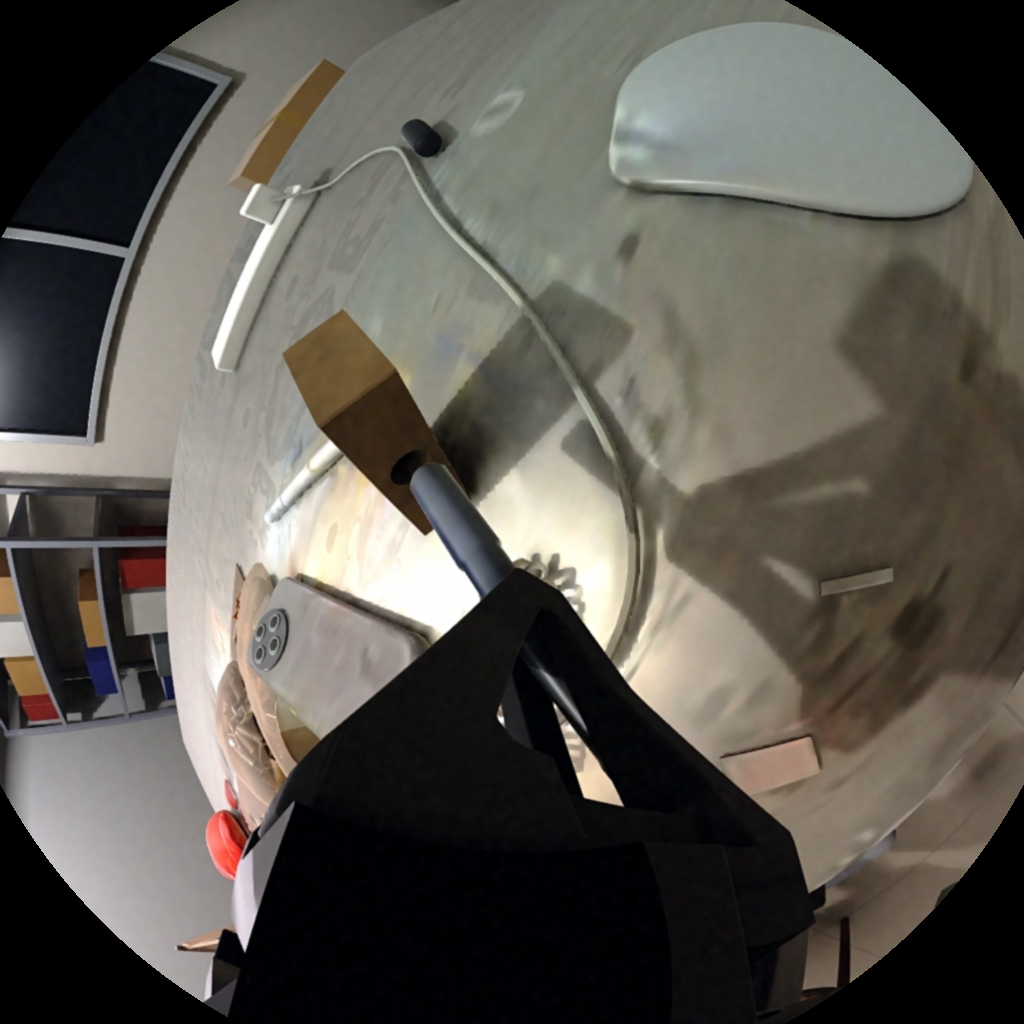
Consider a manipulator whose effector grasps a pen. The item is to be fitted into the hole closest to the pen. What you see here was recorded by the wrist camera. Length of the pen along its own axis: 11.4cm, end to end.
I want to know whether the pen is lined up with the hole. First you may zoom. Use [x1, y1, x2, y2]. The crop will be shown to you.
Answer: [350, 380, 580, 610]
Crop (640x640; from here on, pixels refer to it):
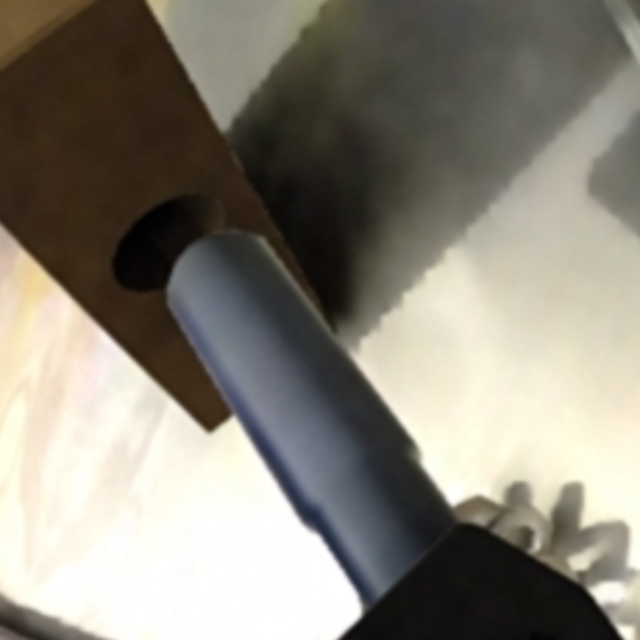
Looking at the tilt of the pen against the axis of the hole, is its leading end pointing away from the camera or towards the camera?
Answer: Away
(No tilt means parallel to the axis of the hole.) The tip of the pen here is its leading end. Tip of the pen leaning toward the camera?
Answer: No
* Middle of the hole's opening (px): (169, 244)
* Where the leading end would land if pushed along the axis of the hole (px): (176, 217)
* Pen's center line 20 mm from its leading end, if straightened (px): (306, 388)
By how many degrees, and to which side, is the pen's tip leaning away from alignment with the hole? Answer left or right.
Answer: 2.7 degrees, right
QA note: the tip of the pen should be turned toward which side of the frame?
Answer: Left
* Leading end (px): (211, 264)
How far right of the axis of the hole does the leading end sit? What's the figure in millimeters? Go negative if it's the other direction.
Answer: 2.5
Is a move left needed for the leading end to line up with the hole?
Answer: Yes
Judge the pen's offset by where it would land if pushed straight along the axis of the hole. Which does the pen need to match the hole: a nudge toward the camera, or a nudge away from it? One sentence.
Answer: It needs a nudge away from the camera.
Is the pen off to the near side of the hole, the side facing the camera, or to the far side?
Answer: near
